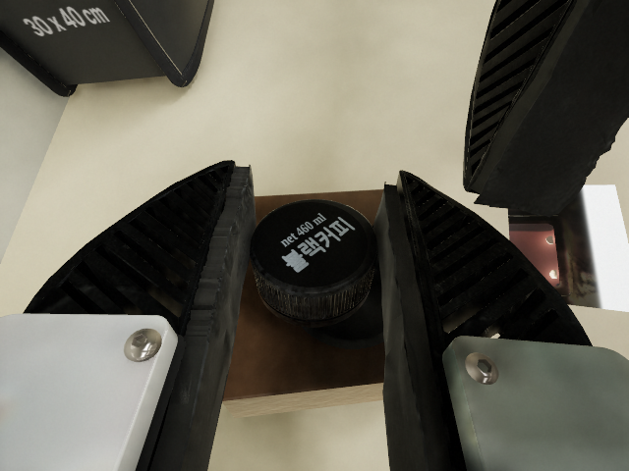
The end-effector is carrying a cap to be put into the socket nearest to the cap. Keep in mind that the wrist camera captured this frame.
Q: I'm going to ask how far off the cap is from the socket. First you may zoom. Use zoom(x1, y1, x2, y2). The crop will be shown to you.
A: zoom(200, 120, 550, 470)
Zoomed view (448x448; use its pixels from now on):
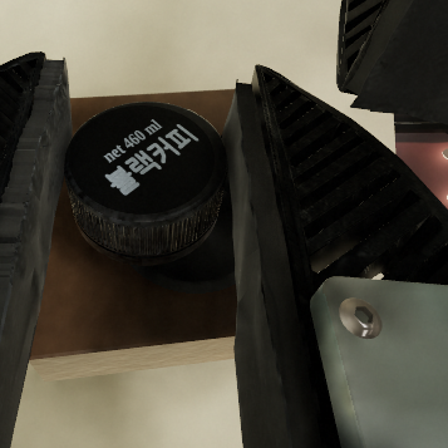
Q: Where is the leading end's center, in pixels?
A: (146, 200)
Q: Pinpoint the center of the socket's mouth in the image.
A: (192, 213)
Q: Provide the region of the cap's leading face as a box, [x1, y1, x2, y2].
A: [73, 147, 218, 266]
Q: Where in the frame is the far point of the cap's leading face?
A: (156, 147)
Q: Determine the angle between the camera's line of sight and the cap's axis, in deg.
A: 36 deg
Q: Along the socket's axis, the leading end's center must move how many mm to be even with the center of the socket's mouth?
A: 7.2 mm
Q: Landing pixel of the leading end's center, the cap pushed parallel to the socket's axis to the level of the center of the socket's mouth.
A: (145, 213)
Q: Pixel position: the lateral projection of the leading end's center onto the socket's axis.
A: (195, 199)
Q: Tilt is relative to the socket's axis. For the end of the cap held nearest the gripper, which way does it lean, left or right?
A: left
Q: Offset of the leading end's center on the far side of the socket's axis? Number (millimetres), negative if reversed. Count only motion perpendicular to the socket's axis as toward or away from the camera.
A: -2.5
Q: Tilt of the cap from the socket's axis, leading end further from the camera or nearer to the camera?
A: Nearer
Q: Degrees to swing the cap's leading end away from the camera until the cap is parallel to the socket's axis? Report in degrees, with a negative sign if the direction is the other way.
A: 4
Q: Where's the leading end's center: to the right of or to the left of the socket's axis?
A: Left
